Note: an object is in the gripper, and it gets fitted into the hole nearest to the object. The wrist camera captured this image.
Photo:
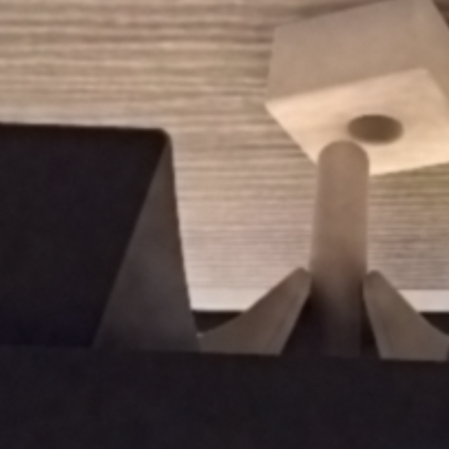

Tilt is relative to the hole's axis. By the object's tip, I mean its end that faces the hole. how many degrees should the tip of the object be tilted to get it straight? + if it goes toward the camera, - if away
+18°
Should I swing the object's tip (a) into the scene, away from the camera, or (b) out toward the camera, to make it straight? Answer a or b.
b
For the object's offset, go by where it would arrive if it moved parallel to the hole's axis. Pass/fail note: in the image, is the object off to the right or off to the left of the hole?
Off to the left
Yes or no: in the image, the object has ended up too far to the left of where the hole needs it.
Yes
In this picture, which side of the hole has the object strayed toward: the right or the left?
It has strayed toward the left.
